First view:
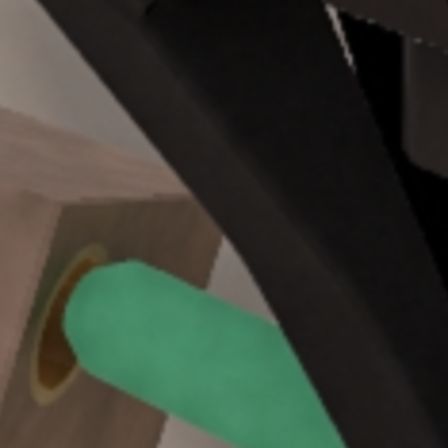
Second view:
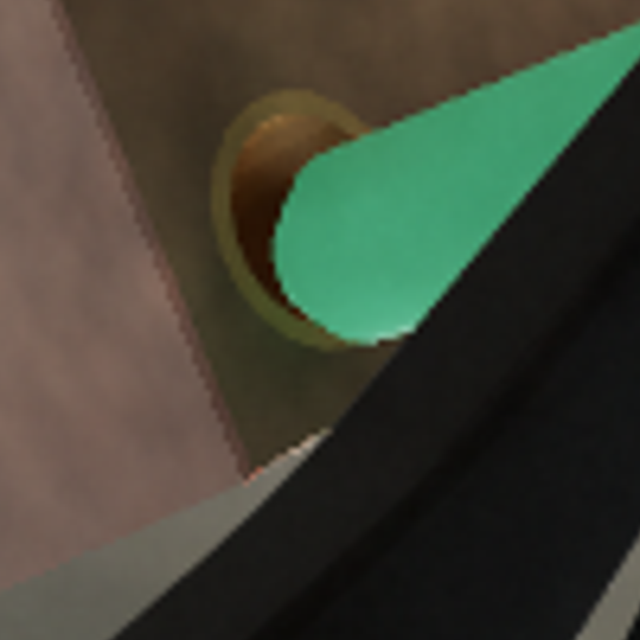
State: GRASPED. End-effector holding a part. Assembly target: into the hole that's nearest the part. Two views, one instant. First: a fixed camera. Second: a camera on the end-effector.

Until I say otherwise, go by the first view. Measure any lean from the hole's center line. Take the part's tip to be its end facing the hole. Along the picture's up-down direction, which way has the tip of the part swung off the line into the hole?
Upward
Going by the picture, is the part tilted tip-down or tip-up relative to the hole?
tip-up
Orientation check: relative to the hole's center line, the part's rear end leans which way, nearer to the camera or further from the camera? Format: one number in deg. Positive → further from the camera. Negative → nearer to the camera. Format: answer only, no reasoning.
-4
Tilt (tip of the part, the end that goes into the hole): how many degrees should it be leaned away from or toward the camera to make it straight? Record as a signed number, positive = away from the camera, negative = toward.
-4°
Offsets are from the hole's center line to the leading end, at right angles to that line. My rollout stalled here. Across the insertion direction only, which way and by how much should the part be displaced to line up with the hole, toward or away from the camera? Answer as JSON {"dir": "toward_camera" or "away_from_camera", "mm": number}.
{"dir": "away_from_camera", "mm": 2.0}
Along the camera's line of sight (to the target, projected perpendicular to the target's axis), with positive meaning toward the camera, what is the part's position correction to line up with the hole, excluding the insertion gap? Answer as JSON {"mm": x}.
{"mm": -2.0}
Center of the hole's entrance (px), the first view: [70, 324]
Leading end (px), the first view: [83, 302]
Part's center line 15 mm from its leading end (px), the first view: [261, 388]
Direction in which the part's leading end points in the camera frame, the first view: [-0.81, -0.37, 0.46]
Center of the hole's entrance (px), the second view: [315, 217]
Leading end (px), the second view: [314, 259]
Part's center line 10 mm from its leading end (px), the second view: [471, 201]
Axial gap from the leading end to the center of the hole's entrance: 1.1 mm
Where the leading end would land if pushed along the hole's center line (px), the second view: [299, 266]
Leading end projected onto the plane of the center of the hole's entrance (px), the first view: [69, 297]
